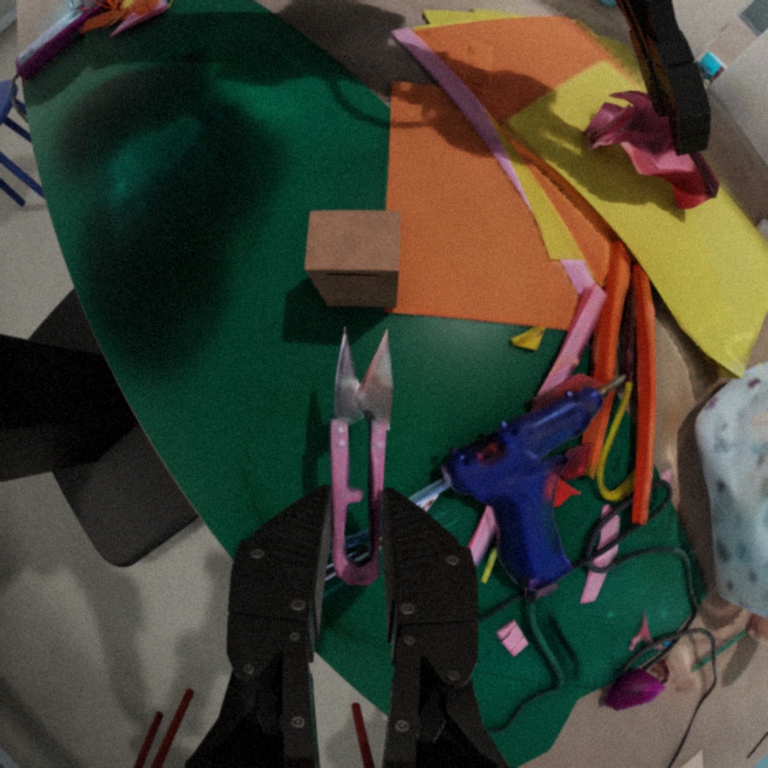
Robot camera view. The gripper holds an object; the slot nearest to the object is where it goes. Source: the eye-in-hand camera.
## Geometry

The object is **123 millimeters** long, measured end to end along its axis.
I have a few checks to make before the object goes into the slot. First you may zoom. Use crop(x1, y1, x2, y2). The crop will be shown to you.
crop(200, 240, 530, 570)
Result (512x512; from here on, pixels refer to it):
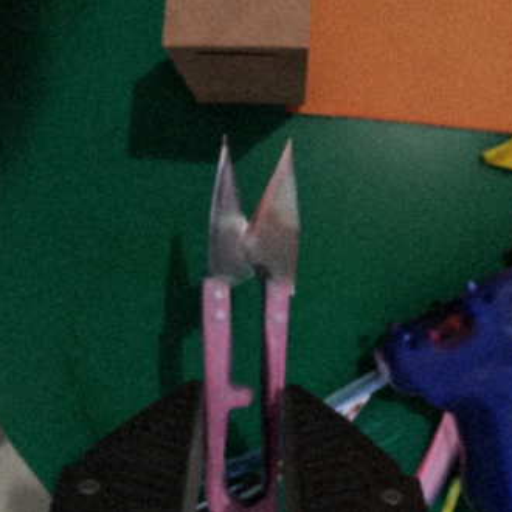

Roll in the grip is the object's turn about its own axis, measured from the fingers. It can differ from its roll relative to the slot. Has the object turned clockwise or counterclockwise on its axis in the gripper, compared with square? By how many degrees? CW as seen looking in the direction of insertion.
clockwise, 7°

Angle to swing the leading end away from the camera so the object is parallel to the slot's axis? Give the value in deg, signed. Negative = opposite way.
0
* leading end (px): (257, 135)
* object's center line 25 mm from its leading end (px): (254, 220)
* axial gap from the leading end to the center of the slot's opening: 25.9 mm
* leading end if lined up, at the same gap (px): (235, 135)
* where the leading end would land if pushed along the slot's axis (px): (261, 52)
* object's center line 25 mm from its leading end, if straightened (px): (254, 219)
